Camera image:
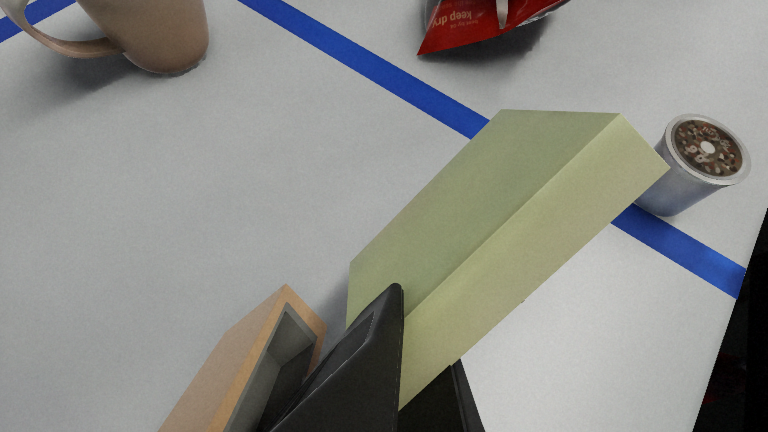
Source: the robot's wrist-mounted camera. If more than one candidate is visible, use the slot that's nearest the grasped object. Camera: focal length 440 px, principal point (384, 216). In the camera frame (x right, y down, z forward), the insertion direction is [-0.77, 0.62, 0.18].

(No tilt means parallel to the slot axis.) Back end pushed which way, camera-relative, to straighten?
Toward the camera.
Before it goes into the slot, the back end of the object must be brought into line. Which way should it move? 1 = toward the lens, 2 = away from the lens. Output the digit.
1
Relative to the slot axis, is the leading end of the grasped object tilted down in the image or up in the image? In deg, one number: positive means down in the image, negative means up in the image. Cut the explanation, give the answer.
+5
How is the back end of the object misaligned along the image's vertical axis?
Tilted up
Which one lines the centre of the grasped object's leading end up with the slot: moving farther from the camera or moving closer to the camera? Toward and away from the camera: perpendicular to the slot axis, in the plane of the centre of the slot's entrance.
closer
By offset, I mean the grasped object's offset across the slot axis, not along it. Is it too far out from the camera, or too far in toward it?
Too far out from the camera, 5 mm.
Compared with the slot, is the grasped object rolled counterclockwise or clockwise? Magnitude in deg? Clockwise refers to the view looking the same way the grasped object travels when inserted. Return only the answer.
counterclockwise, 1°
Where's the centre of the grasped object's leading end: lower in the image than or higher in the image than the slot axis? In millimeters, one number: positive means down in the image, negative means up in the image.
0
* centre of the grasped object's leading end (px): (363, 321)
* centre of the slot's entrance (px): (275, 389)
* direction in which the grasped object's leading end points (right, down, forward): [-0.72, 0.68, 0.13]
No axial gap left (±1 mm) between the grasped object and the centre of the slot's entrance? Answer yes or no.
no
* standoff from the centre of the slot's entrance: 33 mm
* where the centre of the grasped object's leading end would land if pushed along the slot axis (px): (283, 382)
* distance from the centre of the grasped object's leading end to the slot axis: 5 mm
